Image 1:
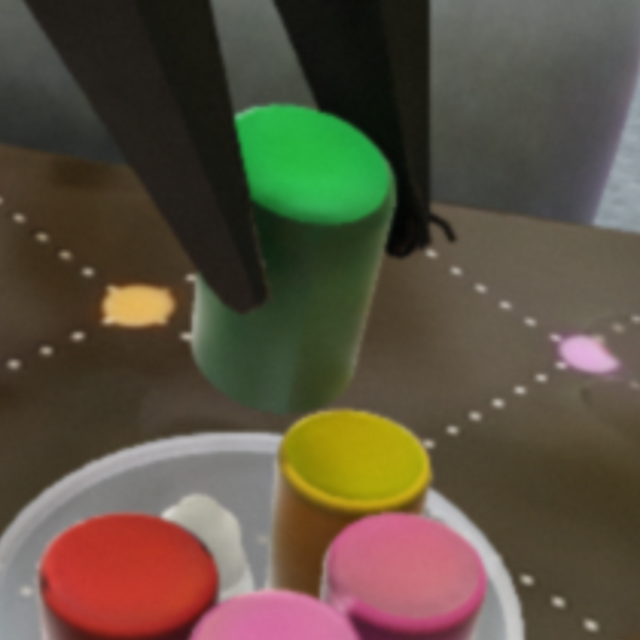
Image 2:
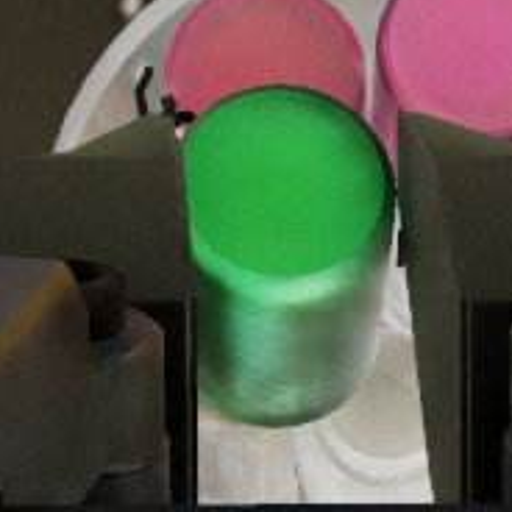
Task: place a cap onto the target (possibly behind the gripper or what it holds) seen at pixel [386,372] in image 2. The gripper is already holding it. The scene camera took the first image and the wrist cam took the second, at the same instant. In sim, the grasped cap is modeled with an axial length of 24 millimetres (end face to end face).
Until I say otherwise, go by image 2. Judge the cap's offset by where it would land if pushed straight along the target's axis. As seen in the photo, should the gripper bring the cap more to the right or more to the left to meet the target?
It should bring it more to the right.

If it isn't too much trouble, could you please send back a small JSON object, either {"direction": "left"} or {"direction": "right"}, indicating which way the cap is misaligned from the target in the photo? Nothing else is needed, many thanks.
{"direction": "left"}

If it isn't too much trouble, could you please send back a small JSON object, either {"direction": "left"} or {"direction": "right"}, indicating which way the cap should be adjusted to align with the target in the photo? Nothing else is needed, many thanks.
{"direction": "right"}

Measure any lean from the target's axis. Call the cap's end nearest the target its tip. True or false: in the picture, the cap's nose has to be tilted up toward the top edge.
True

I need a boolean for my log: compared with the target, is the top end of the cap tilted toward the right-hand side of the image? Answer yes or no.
yes

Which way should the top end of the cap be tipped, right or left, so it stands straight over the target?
It should be tipped left.

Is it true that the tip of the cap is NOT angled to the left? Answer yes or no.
no
